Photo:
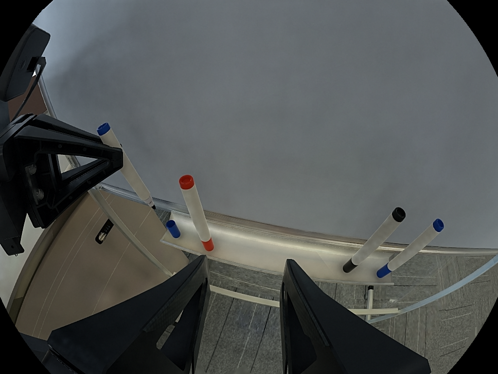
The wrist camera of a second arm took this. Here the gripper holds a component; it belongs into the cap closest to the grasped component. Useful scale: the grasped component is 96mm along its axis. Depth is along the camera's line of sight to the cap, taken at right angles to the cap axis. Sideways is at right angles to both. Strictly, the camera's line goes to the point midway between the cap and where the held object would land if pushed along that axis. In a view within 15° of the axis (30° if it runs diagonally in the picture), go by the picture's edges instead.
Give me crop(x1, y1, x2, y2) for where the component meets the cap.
crop(100, 160, 200, 260)
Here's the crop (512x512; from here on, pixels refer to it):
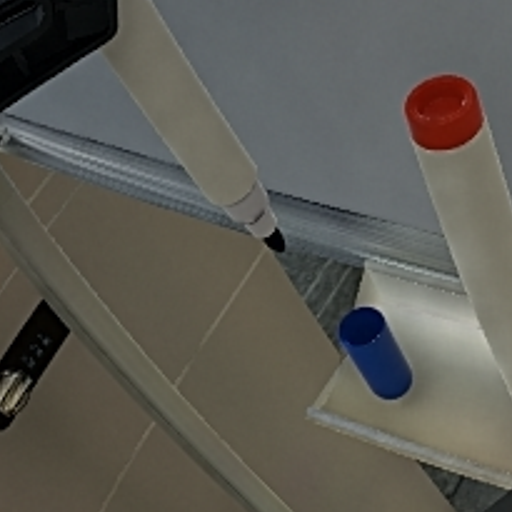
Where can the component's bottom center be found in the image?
(282, 250)
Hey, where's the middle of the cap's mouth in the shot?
(361, 327)
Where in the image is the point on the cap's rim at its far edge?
(352, 312)
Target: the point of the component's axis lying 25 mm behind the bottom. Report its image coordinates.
(220, 166)
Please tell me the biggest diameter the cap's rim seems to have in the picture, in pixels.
42
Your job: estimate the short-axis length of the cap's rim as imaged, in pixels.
34
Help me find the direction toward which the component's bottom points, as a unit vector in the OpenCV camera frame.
[0.11, 0.67, 0.74]
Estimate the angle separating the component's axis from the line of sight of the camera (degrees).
48
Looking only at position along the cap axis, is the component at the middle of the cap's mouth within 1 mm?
No
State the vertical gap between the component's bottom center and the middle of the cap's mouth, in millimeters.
22.7
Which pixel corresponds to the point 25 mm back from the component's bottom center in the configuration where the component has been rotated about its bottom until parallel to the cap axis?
(232, 163)
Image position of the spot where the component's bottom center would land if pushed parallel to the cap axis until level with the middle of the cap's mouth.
(323, 315)
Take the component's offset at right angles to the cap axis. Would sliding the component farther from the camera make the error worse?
Yes
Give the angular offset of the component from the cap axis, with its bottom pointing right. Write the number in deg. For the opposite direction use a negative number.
+5
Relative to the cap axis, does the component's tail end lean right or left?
Left
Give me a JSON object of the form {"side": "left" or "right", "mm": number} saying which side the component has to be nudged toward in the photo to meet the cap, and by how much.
{"side": "right", "mm": 5.7}
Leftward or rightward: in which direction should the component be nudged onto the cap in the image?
Rightward
